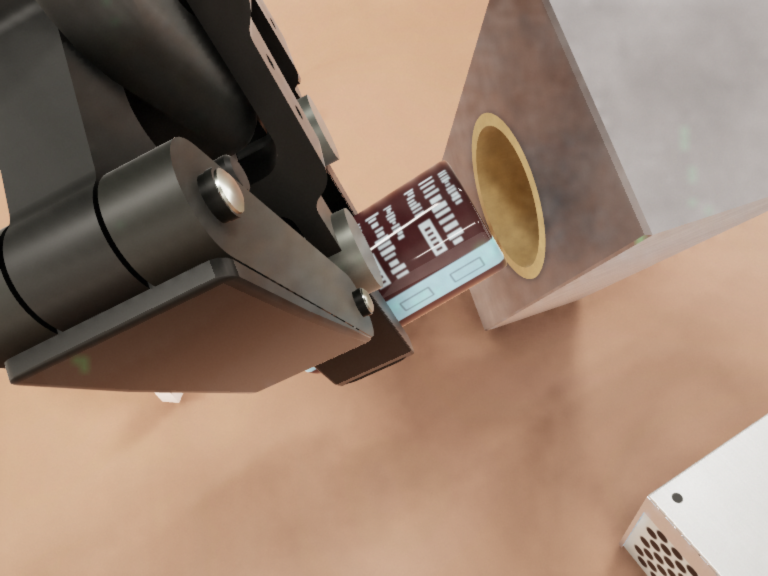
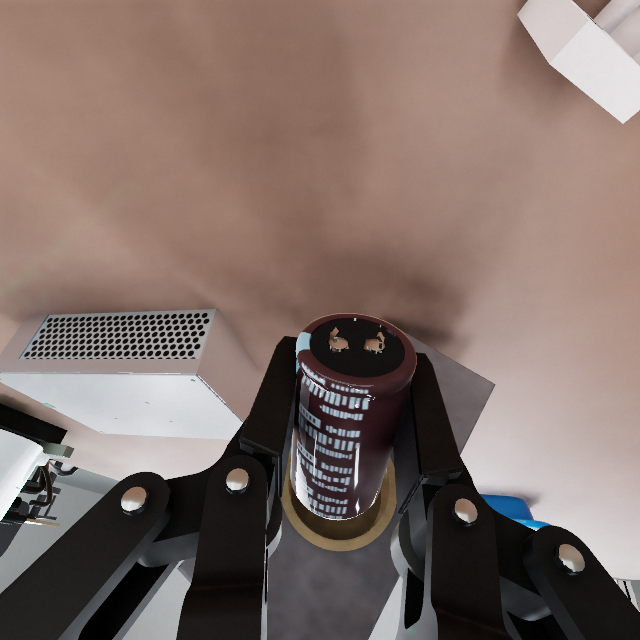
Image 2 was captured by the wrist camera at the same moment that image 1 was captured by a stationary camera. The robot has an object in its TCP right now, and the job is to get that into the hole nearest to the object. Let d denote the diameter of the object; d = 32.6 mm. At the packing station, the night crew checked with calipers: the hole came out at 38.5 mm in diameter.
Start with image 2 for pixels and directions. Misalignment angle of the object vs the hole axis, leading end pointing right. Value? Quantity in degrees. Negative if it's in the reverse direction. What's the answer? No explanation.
-3

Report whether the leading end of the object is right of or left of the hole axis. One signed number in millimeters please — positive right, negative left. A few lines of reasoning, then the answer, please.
Leading end at [335, 476], hole at [338, 481]
Gap along the axis ≈ 8.4 mm
Pushed straight in, it lands at [334, 481]
Its miss has a component of 4.7 px left
Scale that way ≈ 2.61 px/mm
Offset = 4.7 / 2.61 = 1.8 mm
Answer: -1.8

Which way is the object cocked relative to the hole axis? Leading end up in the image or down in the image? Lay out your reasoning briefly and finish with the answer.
Leading end at [335, 476]
50 mm back along its center line: [352, 373]
If it were straight, that would be at [345, 431]
The difference has a component of 62.4 px up in the image
At about 3.54 px/mm, that's 62.4 / 3.54 = 17.6 mm
Its rear end leans asin(17.6 / 50) = 21° that way, so its leading end points down in the image
Answer: Down
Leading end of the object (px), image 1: [477, 211]
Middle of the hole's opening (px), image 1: [504, 198]
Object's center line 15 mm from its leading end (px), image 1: [428, 241]
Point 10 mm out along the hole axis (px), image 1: [469, 209]
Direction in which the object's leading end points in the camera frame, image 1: [0.84, -0.50, -0.21]
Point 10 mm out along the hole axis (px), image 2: [340, 475]
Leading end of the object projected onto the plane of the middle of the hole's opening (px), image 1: [507, 202]

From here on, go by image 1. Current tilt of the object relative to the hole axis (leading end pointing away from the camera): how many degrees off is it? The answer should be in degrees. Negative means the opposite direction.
-16

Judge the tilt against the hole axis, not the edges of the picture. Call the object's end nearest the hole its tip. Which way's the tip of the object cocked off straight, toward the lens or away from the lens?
Toward

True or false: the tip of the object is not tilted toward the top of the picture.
False

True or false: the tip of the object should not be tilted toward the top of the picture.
True

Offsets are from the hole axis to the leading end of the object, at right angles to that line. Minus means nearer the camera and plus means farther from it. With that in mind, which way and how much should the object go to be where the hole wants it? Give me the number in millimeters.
+1.4 mm

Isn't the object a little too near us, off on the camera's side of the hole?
Yes
